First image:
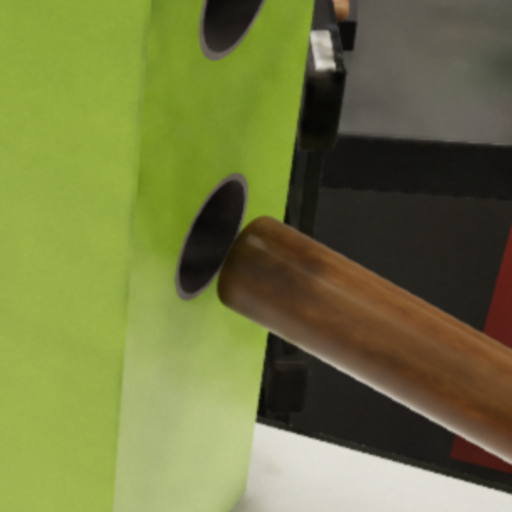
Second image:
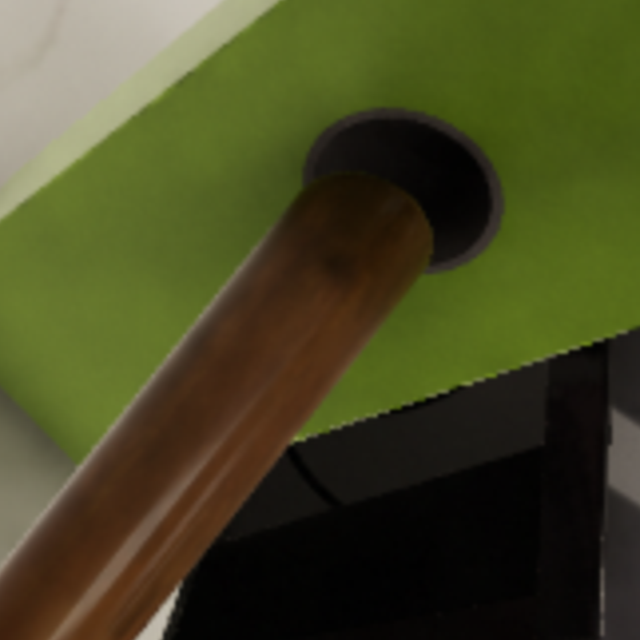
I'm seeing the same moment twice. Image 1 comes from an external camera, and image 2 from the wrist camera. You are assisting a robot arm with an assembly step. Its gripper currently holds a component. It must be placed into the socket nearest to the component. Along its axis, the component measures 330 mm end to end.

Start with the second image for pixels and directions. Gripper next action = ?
Tilt the component's tail end 3° towards the camera, pivoting on its leading end. Then push it straight in.
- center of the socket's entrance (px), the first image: (212, 237)
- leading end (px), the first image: (236, 254)
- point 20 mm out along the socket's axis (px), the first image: (317, 288)
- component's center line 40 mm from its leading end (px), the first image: (450, 374)
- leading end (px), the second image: (370, 220)
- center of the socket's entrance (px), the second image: (398, 195)
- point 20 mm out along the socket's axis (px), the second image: (312, 312)
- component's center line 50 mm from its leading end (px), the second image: (112, 542)
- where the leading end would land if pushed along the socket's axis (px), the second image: (391, 191)
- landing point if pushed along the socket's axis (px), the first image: (209, 241)
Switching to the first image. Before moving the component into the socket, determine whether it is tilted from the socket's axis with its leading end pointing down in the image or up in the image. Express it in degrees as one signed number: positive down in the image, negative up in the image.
-3
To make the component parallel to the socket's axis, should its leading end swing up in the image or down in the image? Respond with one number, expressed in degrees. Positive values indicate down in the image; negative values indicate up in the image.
+3
